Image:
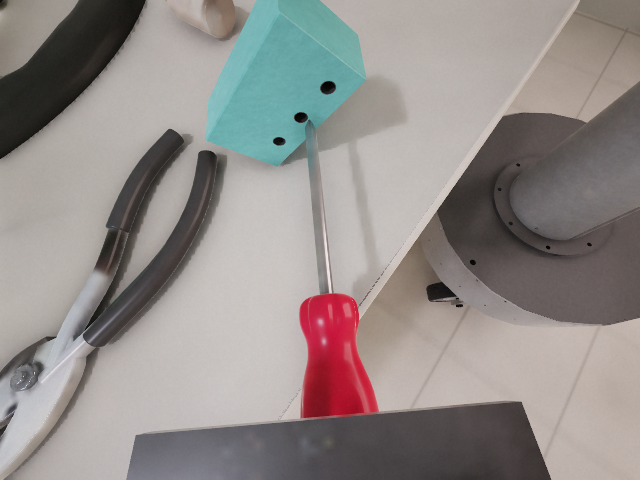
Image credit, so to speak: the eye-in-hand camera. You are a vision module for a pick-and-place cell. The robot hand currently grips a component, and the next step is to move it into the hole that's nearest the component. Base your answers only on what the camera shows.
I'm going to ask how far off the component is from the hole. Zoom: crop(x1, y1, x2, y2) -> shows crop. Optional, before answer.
crop(240, 80, 340, 180)
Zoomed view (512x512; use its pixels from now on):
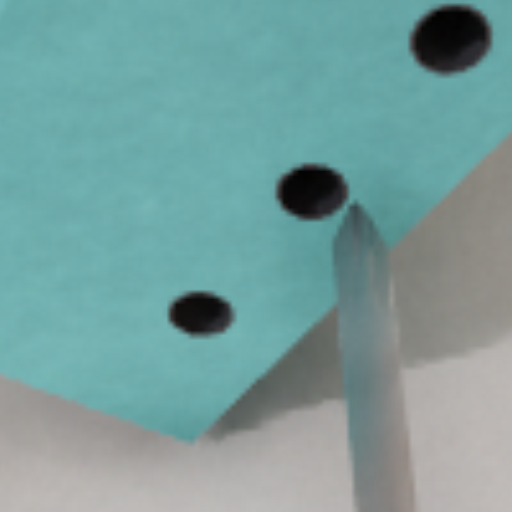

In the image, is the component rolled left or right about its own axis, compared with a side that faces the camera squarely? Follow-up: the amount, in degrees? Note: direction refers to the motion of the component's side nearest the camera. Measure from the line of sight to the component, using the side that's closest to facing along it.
Hard to tell from this view: somewhere between 56° left and 28° left. A closer look or another angle would help.

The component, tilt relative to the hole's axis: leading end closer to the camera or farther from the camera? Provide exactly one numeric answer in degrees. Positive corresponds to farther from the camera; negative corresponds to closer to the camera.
+1

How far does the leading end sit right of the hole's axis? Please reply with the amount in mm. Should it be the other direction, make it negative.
+4

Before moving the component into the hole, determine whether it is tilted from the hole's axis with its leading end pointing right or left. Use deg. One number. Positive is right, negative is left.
0

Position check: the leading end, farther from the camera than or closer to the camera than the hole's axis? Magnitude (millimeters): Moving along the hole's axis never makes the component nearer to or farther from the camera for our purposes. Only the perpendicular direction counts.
0 mm
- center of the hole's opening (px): (312, 192)
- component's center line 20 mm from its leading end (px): (371, 365)
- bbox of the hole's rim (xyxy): [279, 166, 344, 217]
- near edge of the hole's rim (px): (309, 166)
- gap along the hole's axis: 2 mm
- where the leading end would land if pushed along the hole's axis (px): (354, 188)
